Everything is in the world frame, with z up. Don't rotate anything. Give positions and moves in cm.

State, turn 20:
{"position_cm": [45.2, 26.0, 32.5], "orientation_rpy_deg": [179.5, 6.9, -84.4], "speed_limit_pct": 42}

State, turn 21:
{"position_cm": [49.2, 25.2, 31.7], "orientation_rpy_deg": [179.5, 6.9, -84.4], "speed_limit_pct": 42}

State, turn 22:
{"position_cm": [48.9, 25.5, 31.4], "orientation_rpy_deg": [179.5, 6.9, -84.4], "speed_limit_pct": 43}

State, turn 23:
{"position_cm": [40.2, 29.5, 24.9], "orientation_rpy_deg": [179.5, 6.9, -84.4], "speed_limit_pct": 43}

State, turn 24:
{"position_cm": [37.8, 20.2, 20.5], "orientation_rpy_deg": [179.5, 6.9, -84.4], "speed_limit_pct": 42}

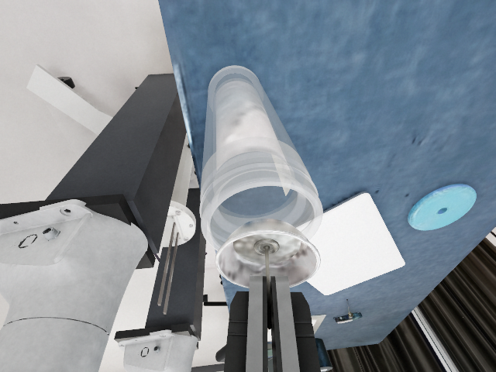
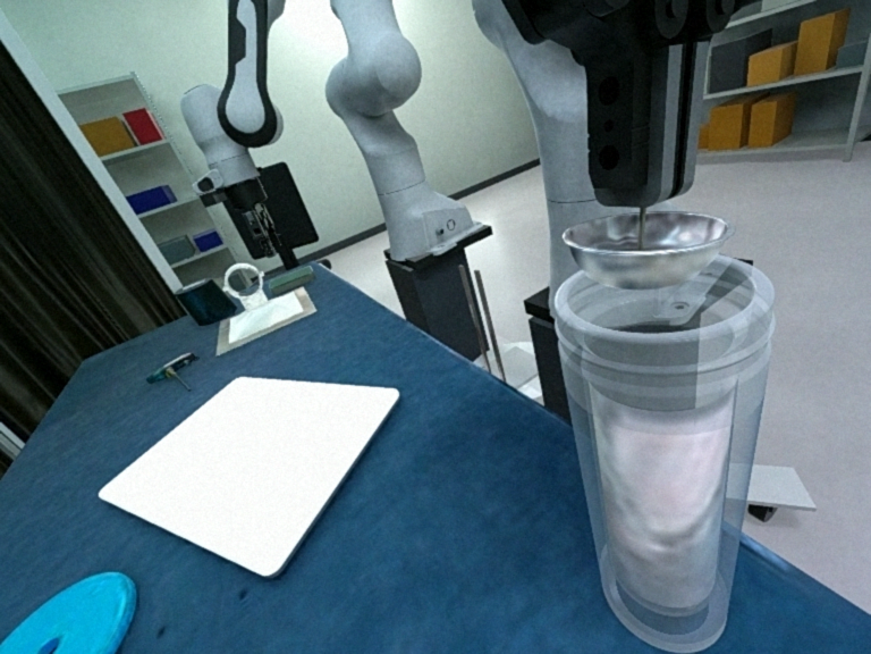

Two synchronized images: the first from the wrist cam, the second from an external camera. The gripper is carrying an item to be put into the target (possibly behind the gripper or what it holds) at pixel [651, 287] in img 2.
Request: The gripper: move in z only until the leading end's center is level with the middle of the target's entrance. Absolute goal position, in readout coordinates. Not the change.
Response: [37.8, 20.2, 20.0]

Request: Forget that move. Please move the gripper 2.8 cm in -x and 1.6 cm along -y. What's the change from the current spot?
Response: [-2.8, -1.6, 0.0]

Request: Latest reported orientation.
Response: [179.5, 6.9, -84.4]

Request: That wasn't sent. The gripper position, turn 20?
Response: [45.2, 26.0, 32.5]
